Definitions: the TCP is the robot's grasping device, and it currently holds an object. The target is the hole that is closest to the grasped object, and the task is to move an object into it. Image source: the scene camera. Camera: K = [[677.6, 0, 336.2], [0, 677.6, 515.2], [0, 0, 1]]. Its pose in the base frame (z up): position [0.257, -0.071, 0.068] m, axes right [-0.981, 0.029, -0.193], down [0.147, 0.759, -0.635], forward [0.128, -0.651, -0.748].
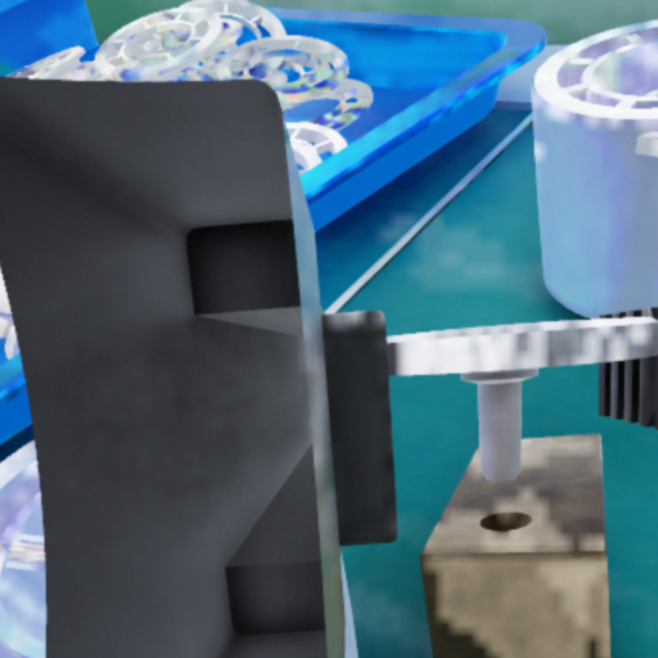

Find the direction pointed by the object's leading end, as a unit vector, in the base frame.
[0.10, 0.58, -0.81]

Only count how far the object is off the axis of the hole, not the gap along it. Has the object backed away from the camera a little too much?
Yes

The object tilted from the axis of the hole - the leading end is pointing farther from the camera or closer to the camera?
closer

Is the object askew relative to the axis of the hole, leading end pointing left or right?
left

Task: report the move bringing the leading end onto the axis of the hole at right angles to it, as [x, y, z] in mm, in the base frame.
[0.1, 1.6, 0.9]

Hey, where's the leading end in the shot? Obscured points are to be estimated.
(501, 478)

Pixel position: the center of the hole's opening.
(505, 521)

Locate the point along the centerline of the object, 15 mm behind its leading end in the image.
(498, 345)

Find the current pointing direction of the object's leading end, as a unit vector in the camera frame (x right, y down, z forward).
[0.07, 0.97, 0.24]

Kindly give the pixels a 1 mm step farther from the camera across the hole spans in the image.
3.1

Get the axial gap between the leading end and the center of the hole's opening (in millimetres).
4.6 mm

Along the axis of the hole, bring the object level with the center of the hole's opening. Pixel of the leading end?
(504, 515)

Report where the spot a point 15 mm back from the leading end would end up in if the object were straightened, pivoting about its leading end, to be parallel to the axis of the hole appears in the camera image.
(489, 347)
